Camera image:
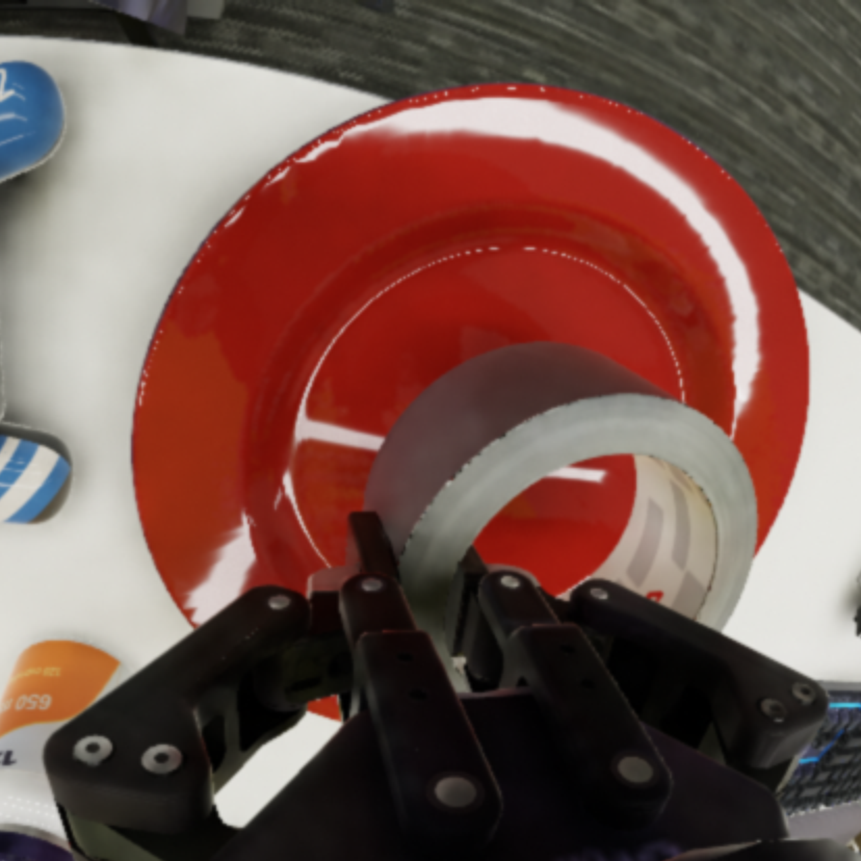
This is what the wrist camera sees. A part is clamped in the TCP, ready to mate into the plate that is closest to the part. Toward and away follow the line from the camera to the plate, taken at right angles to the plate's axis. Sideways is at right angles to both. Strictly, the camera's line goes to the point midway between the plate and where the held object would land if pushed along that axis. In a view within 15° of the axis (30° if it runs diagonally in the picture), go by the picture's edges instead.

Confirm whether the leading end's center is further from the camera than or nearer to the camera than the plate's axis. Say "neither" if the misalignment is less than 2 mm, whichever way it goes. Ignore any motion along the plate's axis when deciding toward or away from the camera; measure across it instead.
Nearer
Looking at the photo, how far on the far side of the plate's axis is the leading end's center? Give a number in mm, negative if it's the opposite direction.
-11
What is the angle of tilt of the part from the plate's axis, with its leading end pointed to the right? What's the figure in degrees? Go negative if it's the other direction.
-3
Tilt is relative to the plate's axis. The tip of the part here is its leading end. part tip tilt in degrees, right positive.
-3
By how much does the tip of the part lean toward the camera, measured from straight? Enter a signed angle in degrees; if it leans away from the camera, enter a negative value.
-4°
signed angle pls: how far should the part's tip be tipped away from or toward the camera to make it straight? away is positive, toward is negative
-4°
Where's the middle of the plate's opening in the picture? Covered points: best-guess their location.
(517, 493)
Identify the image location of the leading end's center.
(529, 508)
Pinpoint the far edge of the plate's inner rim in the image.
(623, 674)
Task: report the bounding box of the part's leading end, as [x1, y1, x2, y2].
[362, 341, 672, 642]
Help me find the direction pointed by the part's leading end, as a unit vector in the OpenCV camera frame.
[-0.01, -0.44, 0.90]
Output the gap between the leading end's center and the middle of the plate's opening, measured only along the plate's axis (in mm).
24
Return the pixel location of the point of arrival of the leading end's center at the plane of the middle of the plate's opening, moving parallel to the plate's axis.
(505, 470)
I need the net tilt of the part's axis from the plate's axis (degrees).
5
